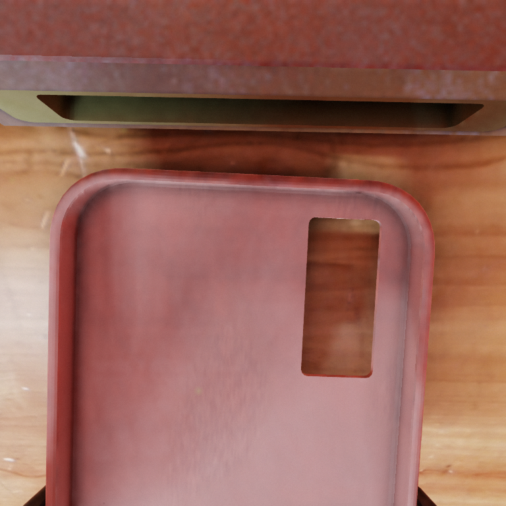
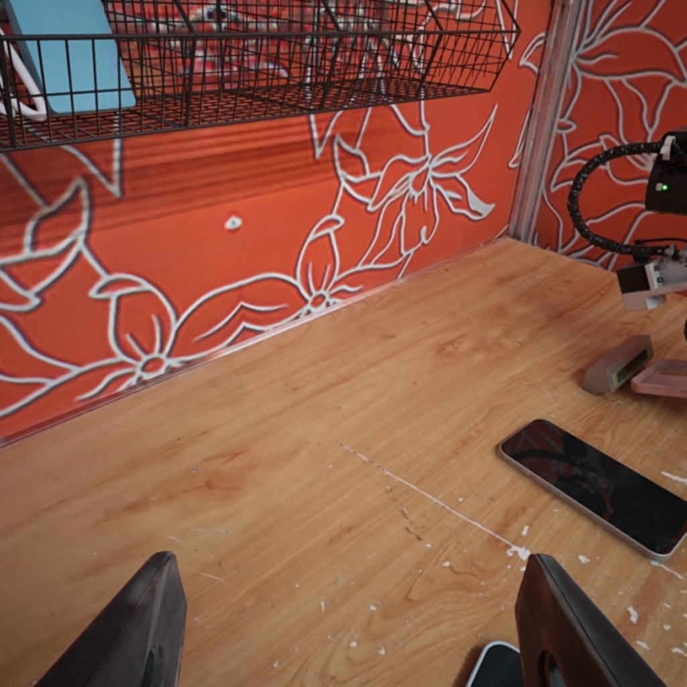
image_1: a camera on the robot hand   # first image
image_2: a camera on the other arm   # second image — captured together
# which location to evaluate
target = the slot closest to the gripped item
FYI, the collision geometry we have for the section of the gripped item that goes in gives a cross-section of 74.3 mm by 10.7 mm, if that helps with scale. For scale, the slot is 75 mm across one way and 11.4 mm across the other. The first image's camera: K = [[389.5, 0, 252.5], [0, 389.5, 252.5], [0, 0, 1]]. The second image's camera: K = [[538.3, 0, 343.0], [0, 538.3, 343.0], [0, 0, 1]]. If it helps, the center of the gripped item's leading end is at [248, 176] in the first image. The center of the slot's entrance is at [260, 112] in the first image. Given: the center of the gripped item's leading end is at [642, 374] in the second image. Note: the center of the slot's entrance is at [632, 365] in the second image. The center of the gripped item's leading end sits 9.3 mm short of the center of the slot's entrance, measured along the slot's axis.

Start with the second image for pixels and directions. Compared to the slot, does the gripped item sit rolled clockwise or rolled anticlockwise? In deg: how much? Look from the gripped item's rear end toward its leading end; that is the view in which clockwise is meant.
Clockwise, 1°
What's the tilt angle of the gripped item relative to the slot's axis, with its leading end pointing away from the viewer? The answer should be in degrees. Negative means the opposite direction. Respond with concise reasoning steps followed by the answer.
If it were straight, the gripped item would be seen about 66° from end-on
It's seen about 67° from end-on
Its rear end leans 67 - 66 = 1° away from the viewer, so its leading end points toward the viewer
So: -1
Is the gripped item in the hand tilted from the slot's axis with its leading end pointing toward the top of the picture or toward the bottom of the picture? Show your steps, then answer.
Leading end at [642, 374]
30 mm back along its center line: [674, 377]
If it were straight, that would be at [674, 374]
The difference has a component of 2.8 px toward the bottom of the picture
At about 1.0 px/mm, that's 2.8 / 1.0 = 2.8 mm
Its rear end leans asin(2.8 / 30) = 5° that way, so its leading end points toward the top of the picture
So: Up
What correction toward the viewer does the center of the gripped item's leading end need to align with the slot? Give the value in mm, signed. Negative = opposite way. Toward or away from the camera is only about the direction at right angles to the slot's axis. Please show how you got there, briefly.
The second image: leading end at [642, 374], slot at [632, 365]
The first image: leading end at [248, 176], slot at [260, 112]
Let g be the gap along the axis, d the offset away from the second image's camera, and s the offset downward in the second image
s ≈ 9.7 mm
In the second image it looks 9.1 mm out along the axis: 0.91 g + 0.42 d = 9.1
In the first image it looks -2.3 mm across the axis (right is positive): 0.93 d - 0.38 s = -2.3
Solving: g = 9.3 mm, d = 1.5 mm
So: 1.5
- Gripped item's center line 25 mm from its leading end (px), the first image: [242, 298]
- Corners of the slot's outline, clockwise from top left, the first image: [32, 94], [488, 103], [452, 128], [65, 120]
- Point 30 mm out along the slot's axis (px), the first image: [257, 280]
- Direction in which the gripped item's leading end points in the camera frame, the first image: [0.05, -1.00, -0.06]
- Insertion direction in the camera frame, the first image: [0.02, -1.00, 0.03]
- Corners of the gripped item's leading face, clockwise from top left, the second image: [629, 379], [654, 360], [655, 369], [630, 389]
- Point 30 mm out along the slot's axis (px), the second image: [663, 364]
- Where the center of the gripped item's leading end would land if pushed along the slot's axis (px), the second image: [633, 374]
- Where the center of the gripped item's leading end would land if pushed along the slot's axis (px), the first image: [248, 131]
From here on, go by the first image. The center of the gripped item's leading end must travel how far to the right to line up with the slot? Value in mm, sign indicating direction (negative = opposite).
2.2
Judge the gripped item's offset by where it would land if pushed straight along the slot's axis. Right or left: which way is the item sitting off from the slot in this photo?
left
